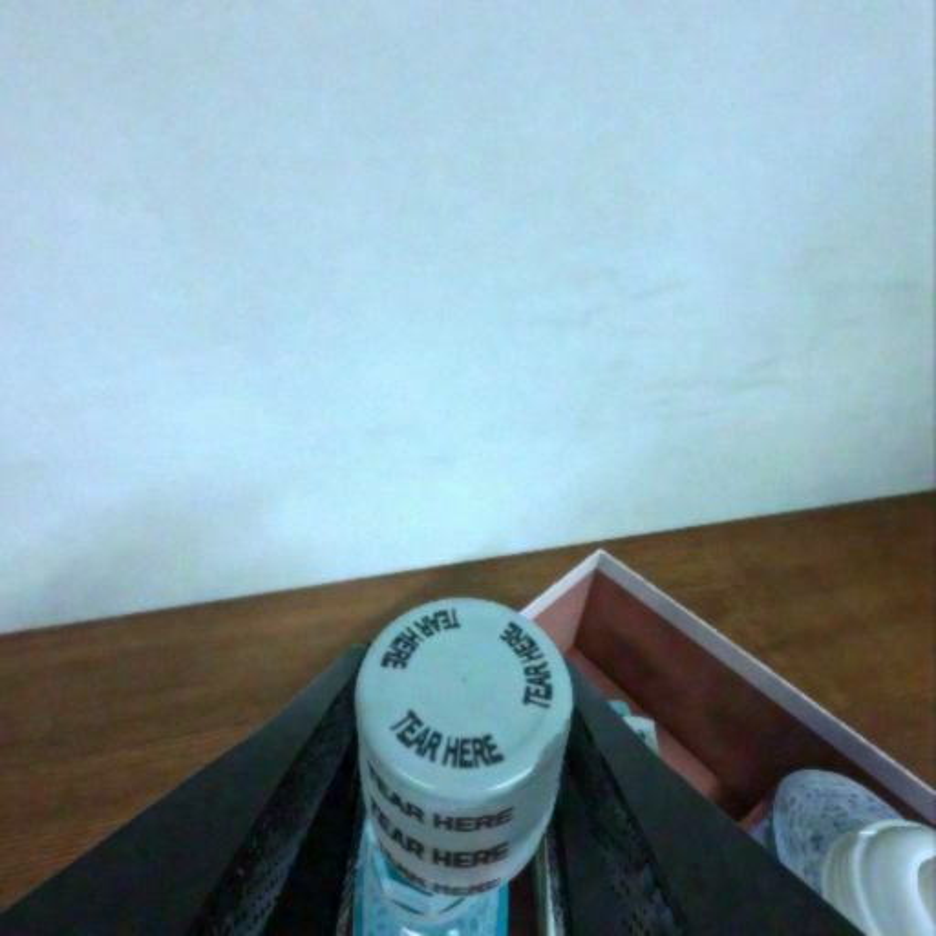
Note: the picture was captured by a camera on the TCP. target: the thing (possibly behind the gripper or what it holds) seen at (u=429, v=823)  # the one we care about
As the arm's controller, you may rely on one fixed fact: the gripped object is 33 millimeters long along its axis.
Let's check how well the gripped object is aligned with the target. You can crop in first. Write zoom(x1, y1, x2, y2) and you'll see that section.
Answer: zoom(340, 596, 680, 936)
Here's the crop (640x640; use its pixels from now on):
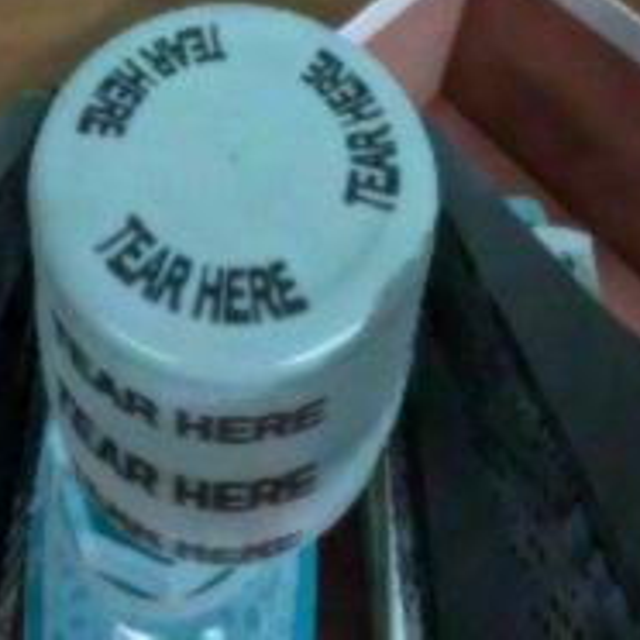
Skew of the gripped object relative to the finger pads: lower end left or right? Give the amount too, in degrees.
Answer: 0 degrees
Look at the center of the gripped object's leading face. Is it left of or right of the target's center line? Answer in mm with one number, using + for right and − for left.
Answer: 6
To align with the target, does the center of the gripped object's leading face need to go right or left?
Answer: left
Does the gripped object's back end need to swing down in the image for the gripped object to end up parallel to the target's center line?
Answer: yes
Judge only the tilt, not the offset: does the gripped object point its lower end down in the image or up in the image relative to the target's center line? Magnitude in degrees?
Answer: 7 degrees down
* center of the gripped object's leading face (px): [223, 358]
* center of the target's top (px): [168, 428]
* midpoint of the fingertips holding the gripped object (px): [230, 143]
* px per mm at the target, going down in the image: 10.7
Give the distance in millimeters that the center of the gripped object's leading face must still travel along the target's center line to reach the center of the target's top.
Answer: Unclear from nearly end-on: about 16 to 30 mm. A look from the side would help.
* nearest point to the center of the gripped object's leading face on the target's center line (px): [161, 355]
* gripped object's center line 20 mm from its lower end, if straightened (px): [226, 274]
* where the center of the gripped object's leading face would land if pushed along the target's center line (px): [221, 431]
